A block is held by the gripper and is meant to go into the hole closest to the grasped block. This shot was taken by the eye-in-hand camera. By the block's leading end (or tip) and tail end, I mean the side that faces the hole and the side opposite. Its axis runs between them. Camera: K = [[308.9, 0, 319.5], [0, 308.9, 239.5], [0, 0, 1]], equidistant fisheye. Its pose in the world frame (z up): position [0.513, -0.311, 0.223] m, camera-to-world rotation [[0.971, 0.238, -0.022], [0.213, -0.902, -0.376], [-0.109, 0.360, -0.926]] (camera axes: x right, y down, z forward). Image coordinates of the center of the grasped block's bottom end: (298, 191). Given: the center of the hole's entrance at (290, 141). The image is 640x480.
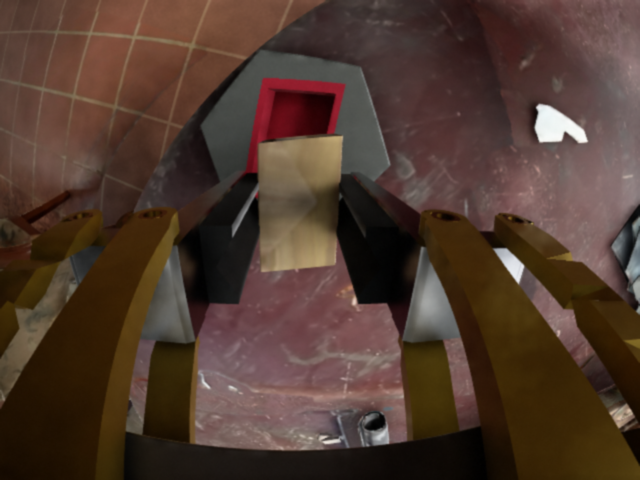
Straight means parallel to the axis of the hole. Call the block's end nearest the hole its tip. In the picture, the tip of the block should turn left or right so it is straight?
right

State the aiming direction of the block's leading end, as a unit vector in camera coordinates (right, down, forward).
[-0.07, -0.36, 0.93]

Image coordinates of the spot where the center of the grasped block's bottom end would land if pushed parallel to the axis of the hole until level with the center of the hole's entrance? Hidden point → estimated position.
(307, 180)

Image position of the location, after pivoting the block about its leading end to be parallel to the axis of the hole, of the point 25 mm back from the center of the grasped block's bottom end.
(286, 205)

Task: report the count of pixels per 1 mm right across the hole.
1.9

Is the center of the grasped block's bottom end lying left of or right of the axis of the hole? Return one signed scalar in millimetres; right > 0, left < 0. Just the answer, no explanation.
+8.7

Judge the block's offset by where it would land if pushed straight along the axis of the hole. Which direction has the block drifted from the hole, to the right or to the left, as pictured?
It has drifted to the right.

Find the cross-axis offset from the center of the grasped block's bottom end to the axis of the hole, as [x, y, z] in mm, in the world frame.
[-13.1, 19.0, 0.0]

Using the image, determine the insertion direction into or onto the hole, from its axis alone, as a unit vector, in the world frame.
[0.00, 0.00, -1.00]

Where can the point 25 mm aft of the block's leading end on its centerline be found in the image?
(298, 205)

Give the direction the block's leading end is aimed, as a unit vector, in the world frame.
[-0.17, -0.04, -0.98]

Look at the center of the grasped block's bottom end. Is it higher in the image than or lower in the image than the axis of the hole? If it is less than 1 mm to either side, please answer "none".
lower

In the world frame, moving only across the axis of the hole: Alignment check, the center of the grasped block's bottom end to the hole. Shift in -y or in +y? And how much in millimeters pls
+y, 19.0 mm

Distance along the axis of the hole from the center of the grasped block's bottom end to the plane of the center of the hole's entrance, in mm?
Unclear from nearly end-on: about 12 to 29 mm. A look from the side would settle it.

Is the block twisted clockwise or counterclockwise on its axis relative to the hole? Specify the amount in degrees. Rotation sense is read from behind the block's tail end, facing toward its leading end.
counterclockwise, 10 deg

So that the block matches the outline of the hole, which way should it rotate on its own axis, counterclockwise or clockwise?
clockwise
